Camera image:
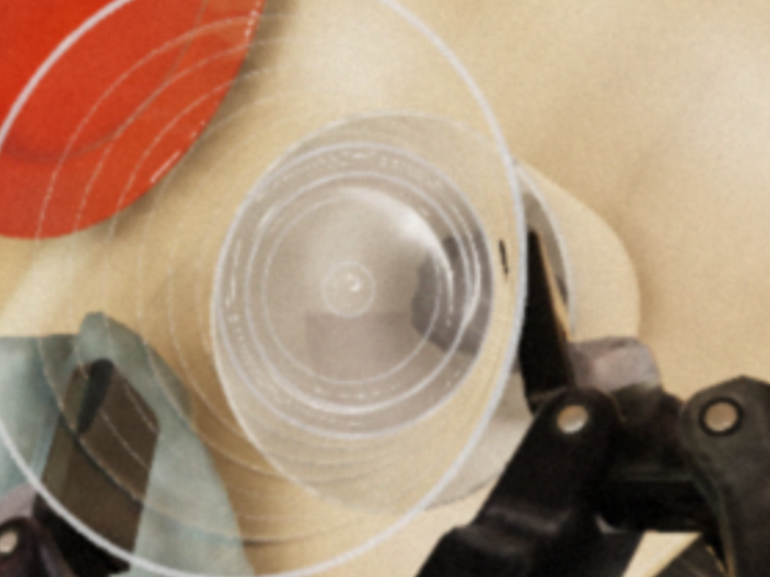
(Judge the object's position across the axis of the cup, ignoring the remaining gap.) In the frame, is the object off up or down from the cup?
up

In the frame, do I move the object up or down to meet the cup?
down

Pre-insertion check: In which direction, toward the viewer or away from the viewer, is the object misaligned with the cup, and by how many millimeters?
Toward the viewer, 8 mm

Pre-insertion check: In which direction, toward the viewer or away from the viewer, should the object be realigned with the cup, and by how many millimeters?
Away from the viewer, 8 mm

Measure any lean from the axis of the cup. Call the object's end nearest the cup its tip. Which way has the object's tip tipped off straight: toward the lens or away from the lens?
Away from the lens, by 8°.

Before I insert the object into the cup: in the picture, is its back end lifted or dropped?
Lifted

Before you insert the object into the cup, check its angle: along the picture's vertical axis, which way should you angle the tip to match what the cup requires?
Up

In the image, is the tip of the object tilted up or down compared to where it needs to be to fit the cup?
down
